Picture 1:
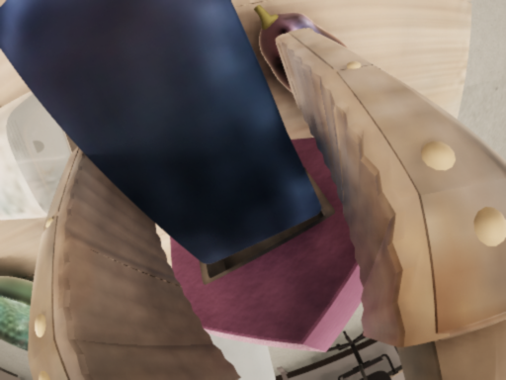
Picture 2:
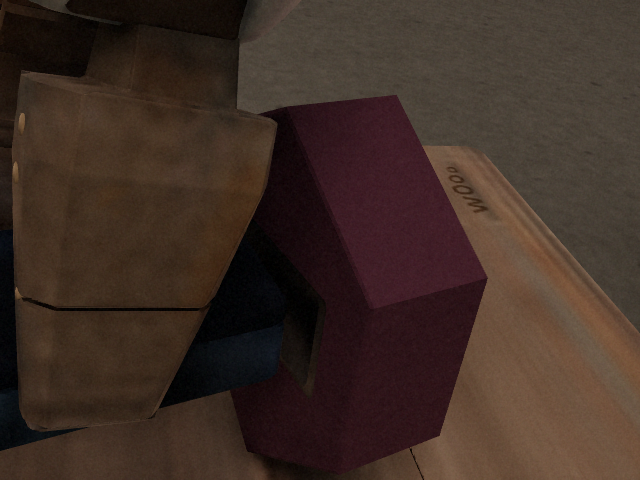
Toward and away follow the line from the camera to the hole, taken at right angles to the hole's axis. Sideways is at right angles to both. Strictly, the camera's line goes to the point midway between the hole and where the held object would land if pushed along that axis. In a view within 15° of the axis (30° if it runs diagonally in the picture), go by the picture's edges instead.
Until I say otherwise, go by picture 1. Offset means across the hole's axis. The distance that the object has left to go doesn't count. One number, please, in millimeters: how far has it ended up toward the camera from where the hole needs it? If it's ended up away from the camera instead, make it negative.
+2.0 mm
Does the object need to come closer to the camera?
No.
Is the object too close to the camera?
Yes.
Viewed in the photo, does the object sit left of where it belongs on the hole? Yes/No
No
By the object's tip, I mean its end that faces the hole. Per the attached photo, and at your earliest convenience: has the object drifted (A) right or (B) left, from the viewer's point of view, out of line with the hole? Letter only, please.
A
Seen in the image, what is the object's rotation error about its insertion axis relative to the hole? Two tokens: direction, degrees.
clockwise 2
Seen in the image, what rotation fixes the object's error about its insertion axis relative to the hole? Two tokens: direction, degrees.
anticlockwise 2
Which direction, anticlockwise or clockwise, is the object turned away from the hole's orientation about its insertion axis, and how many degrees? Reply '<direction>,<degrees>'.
clockwise,2
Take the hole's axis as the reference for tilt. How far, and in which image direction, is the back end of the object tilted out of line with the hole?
4° to the right
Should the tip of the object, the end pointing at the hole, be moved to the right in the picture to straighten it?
Yes
